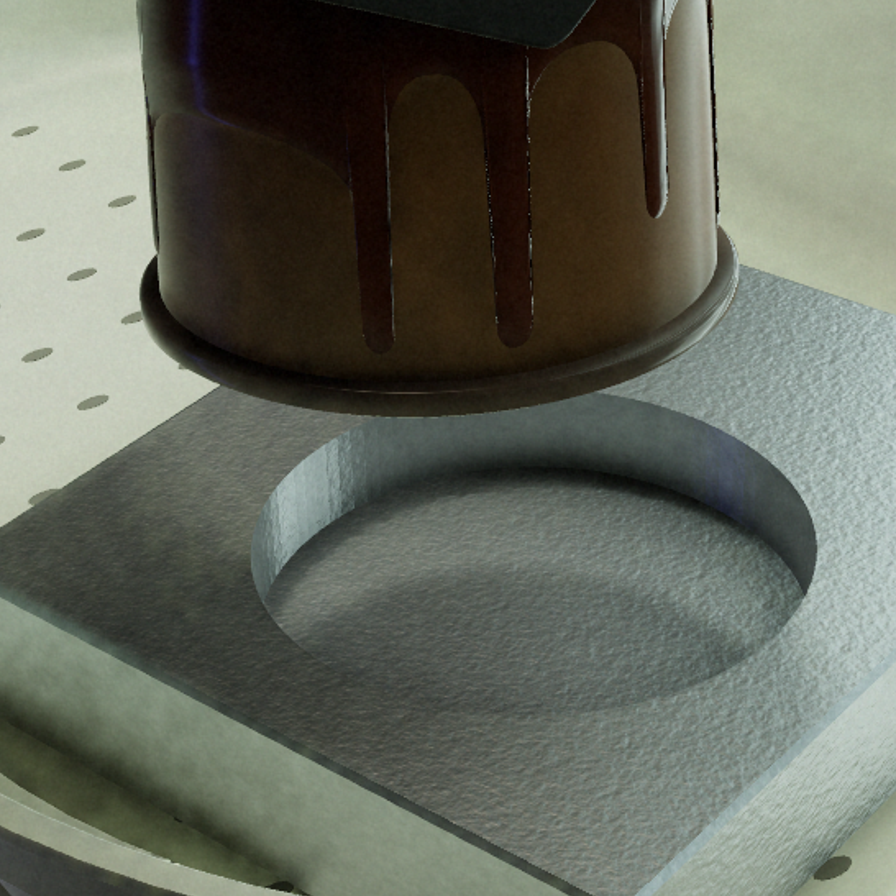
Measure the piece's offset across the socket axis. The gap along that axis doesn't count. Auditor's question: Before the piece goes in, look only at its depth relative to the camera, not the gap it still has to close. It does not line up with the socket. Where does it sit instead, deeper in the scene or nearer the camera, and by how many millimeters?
Nearer the camera, 3.4 mm
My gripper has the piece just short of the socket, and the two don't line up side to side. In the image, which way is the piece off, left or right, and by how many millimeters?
Left, 9.5 mm
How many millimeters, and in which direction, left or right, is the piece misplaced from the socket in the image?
9.5 mm, left
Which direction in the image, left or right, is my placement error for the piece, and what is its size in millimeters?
Left, 9.5 mm
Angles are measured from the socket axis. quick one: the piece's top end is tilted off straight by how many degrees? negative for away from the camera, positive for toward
-7°
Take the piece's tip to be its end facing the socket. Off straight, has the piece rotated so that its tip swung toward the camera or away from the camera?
Toward the camera
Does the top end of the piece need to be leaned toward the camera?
Yes
